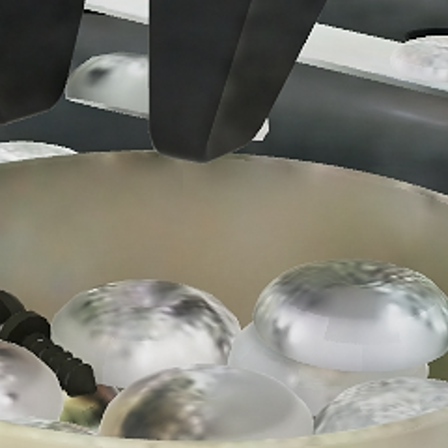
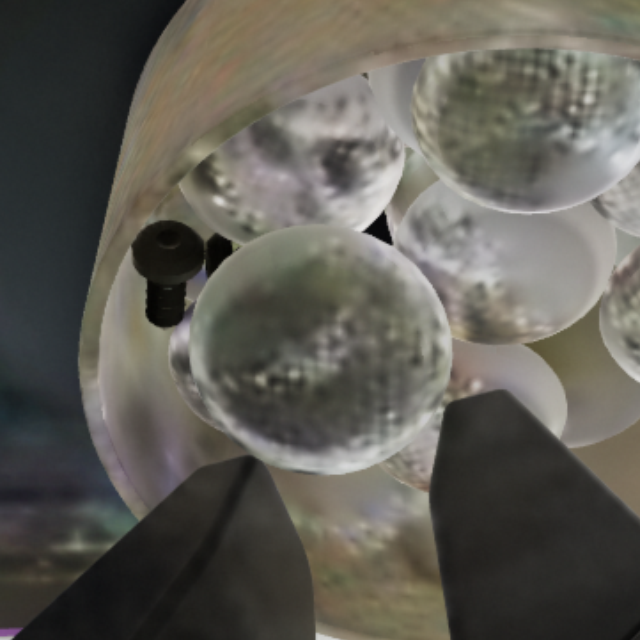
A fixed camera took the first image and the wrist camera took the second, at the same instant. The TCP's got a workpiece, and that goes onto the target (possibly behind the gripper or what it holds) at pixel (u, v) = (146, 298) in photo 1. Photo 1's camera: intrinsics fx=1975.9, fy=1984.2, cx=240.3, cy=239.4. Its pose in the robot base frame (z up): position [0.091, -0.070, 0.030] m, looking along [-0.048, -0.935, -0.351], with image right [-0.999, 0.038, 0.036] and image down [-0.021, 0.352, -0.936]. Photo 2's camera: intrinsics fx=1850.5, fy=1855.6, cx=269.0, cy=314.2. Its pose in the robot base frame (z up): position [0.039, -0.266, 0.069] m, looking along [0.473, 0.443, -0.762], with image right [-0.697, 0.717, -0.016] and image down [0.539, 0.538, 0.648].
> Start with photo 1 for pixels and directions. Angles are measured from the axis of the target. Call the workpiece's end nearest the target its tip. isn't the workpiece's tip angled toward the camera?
yes
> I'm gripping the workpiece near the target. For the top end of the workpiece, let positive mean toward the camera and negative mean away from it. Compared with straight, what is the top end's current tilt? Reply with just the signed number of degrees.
-19
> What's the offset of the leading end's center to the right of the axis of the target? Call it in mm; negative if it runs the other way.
1
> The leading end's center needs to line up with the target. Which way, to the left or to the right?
Left
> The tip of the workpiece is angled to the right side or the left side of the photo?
It is angled to the left side.
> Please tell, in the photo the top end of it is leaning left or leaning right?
right
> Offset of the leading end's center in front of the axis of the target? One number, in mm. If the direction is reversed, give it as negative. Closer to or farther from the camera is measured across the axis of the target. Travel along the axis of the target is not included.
2
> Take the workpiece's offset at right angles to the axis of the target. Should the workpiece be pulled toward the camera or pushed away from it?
pushed
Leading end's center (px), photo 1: (164, 119)
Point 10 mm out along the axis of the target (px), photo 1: (149, 178)
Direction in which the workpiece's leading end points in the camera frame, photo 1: [-0.21, 0.98, 0.02]
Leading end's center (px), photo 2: (320, 346)
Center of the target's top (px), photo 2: (287, 186)
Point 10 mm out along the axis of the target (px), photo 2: (286, 282)
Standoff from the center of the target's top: 15 mm
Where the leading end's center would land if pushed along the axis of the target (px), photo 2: (319, 193)
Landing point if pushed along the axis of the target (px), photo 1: (159, 307)
